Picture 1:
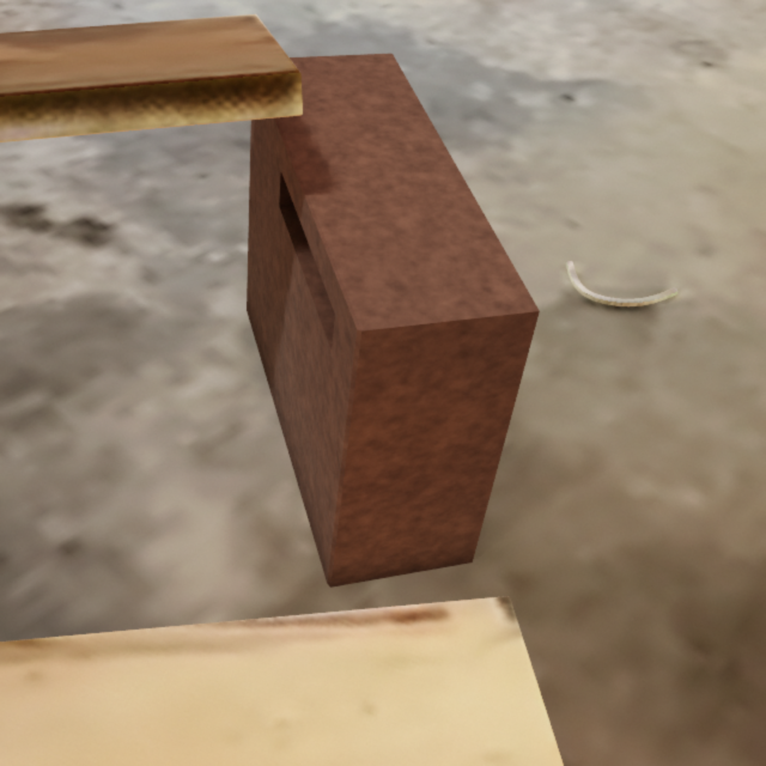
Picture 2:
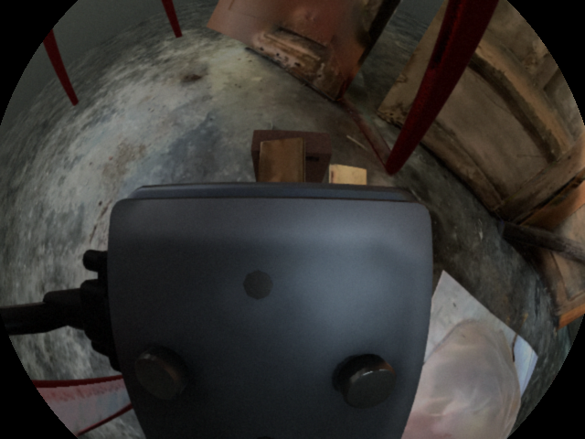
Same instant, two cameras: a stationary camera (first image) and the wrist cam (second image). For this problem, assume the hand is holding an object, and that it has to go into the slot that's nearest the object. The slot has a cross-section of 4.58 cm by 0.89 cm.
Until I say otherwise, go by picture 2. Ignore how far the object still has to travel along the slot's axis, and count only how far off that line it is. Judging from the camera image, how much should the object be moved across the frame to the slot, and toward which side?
18.3 mm toward the right
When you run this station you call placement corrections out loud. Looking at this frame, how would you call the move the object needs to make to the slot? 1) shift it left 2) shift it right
2
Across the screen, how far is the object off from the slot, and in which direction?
18.3 mm to the left
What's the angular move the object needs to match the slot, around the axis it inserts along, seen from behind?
14 degrees clockwise
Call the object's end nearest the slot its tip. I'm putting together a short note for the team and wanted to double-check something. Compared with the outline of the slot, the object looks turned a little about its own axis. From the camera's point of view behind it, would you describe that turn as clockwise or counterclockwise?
Counterclockwise
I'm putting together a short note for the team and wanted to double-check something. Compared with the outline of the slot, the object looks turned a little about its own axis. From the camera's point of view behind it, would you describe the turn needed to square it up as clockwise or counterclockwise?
Clockwise
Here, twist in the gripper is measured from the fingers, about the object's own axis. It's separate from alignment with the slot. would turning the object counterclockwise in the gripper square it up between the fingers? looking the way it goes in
no
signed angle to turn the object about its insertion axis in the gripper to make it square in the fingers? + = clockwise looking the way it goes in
+13°
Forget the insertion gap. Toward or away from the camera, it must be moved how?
Away from the camera
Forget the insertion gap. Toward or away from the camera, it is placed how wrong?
Too much toward the camera
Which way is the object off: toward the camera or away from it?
Toward the camera, 31.8 mm.
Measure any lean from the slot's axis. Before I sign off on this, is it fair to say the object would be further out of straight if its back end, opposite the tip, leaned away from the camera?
Yes
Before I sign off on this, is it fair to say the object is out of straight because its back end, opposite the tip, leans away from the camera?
Yes
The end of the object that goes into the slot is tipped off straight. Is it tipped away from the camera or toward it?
toward
